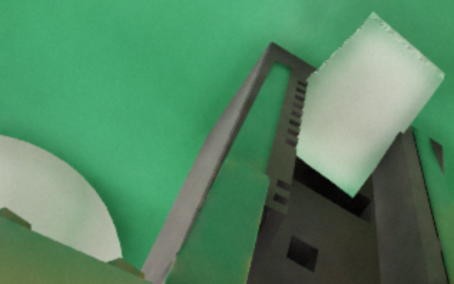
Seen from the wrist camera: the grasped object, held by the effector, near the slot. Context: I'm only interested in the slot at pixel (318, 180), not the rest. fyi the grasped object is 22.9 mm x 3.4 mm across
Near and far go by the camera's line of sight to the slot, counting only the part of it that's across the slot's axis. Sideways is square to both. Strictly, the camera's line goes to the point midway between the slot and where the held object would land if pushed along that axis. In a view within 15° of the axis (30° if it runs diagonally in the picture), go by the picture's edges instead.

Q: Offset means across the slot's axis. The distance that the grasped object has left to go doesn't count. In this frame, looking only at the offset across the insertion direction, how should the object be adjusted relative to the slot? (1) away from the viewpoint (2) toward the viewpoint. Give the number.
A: 1
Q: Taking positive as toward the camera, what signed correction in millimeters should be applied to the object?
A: -10 mm
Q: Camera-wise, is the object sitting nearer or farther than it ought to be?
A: nearer
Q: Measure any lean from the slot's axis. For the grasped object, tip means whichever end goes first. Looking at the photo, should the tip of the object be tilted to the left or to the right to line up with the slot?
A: To the right.
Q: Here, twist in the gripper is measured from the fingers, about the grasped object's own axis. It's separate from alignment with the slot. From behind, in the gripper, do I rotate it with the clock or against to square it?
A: against
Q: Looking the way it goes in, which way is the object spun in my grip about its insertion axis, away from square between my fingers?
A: Clockwise
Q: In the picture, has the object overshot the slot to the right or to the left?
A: It has overshot to the left.
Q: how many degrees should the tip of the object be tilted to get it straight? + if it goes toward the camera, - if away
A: +2.7°
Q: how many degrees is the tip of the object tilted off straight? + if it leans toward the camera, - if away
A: -2.7°
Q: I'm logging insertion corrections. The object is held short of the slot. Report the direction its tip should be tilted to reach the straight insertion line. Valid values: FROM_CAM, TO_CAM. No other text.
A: TO_CAM
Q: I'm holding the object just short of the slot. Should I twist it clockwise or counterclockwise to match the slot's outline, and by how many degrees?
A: Counterclockwise, 7.9 degrees.
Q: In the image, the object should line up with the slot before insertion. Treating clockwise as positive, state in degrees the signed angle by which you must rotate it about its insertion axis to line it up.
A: -7.9°
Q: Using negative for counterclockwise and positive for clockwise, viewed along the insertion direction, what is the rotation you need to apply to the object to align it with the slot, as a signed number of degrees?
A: -7.9°
